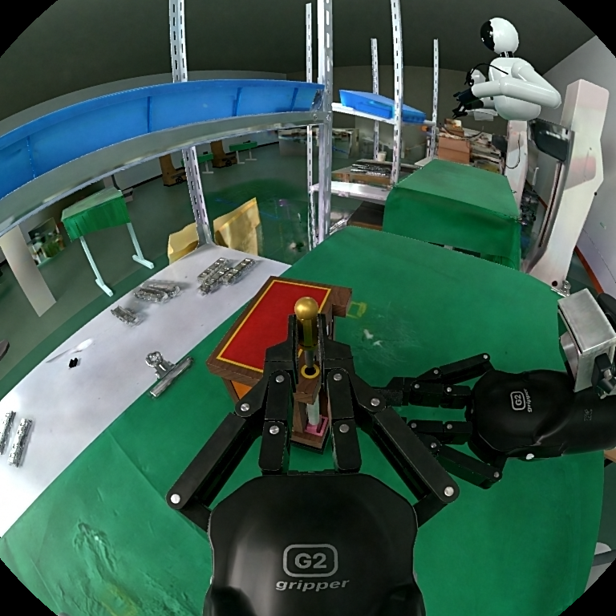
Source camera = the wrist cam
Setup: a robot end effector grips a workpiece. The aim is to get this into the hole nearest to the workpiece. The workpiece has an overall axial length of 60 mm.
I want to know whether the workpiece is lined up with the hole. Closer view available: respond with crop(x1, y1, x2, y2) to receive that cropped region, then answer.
crop(280, 300, 380, 400)
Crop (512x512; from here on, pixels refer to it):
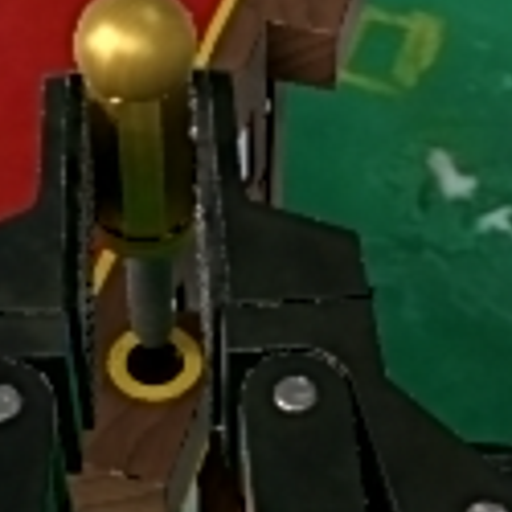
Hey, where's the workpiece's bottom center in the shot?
(153, 338)
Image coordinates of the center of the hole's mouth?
(155, 361)
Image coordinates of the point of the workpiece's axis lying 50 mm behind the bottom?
(137, 65)
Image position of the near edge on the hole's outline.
(156, 382)
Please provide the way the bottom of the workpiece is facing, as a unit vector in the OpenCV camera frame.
[0.04, 0.78, 0.63]
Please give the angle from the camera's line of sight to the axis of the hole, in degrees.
36.8°
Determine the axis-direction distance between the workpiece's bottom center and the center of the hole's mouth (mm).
1 mm
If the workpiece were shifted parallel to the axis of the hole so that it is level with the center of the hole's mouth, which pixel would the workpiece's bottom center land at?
(153, 343)
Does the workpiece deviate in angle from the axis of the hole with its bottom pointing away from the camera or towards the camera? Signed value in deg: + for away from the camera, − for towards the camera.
-1.0
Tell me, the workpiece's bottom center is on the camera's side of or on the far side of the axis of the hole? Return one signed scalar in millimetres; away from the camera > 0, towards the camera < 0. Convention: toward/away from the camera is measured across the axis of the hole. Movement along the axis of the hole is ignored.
3
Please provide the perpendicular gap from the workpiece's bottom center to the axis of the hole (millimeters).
3 mm
